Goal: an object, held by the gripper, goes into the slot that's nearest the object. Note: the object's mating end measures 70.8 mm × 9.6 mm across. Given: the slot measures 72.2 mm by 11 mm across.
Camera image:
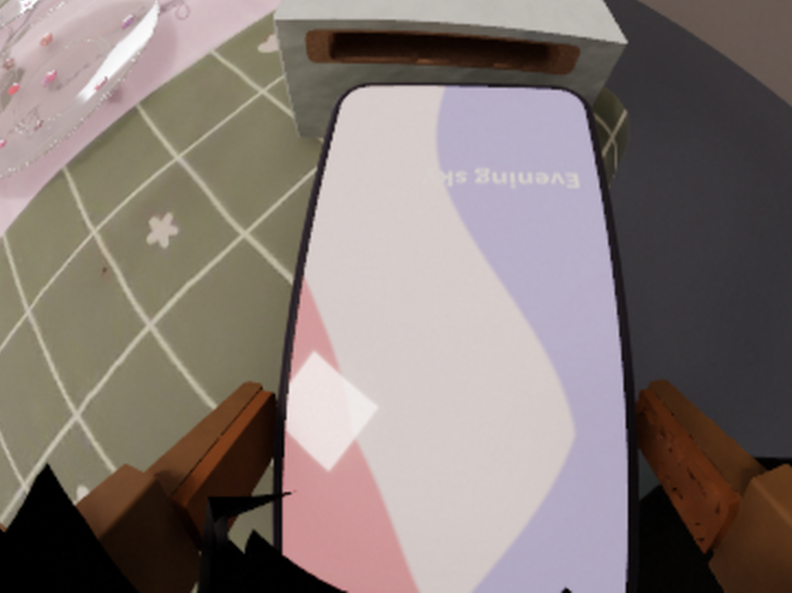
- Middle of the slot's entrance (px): x=447, y=50
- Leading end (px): x=463, y=90
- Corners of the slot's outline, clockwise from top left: x=327, y=32, x=563, y=46, x=552, y=71, x=329, y=60
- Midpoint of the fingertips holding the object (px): x=454, y=428
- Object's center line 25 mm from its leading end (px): x=460, y=164
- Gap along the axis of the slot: 16.1 mm
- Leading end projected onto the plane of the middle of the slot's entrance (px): x=458, y=54

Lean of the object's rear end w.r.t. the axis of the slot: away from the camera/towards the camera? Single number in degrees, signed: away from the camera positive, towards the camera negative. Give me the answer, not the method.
+0.8

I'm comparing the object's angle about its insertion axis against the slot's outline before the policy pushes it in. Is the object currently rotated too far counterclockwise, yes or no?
Yes.

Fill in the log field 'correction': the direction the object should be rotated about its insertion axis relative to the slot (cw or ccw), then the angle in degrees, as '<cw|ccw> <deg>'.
cw 8.9

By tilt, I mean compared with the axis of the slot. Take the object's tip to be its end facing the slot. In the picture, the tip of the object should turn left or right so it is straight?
left

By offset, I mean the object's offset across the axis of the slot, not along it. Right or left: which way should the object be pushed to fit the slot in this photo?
It should be pushed to the left.

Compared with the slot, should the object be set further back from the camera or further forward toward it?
Further forward

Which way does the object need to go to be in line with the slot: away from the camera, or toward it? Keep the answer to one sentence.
It needs to go toward the camera.
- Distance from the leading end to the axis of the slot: 4.0 mm
